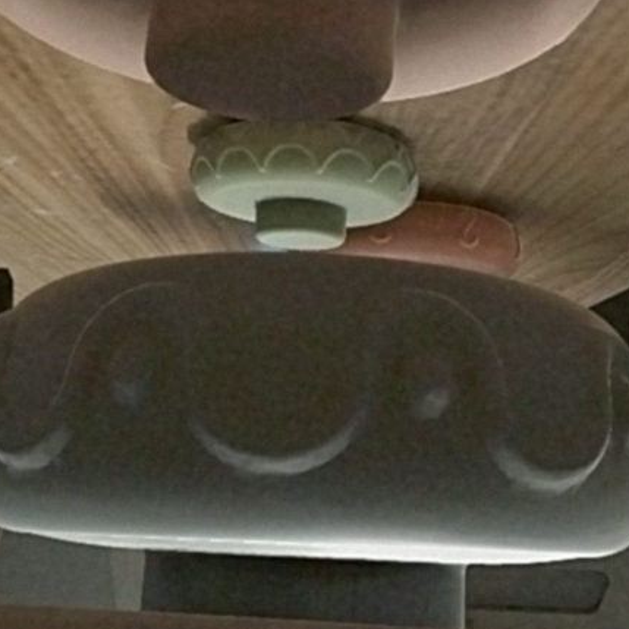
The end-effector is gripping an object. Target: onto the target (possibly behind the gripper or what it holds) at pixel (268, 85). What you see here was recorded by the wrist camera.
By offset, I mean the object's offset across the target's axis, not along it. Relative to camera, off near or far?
Far
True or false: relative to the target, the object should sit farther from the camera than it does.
False
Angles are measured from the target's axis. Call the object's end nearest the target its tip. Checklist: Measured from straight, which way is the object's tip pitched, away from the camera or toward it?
The tip is pitched 5° away from the camera.
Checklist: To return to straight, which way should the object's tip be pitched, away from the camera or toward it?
The tip should be pitched 5° toward the camera.
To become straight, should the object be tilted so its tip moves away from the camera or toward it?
It should be tilted so its tip moves toward the camera.
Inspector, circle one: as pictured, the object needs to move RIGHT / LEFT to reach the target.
Left
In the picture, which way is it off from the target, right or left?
right
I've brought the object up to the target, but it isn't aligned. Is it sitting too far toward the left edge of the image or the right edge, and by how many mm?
The right edge, 7 mm
